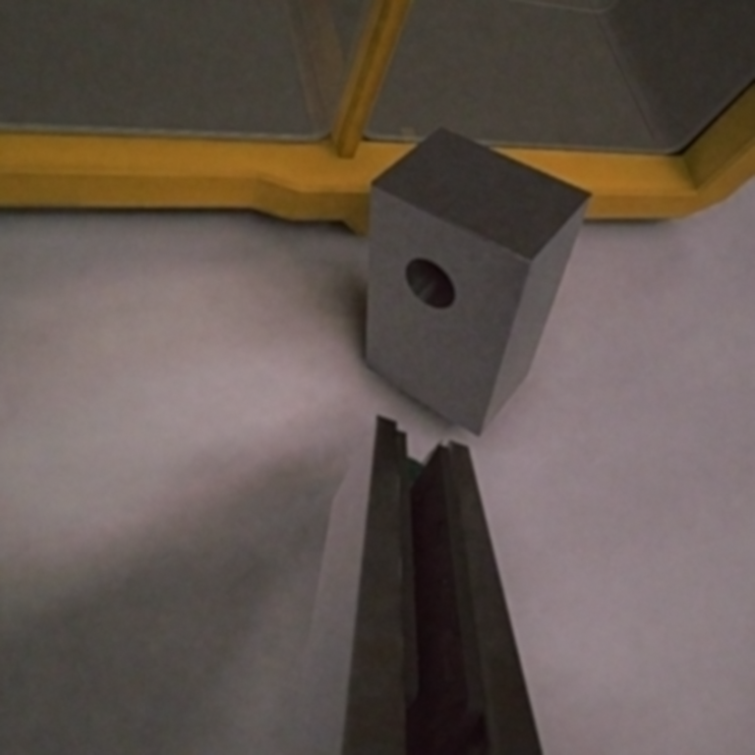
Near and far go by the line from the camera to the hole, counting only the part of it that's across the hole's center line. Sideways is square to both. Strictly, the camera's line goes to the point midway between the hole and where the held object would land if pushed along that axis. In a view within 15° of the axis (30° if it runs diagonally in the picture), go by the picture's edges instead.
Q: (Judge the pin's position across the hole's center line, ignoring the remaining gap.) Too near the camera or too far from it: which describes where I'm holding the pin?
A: Too far from it.
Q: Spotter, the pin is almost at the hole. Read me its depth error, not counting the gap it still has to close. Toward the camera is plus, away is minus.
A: -14 mm
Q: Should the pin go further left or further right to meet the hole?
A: left
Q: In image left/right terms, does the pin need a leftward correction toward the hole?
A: Yes
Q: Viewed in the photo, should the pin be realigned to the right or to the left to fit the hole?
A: Left
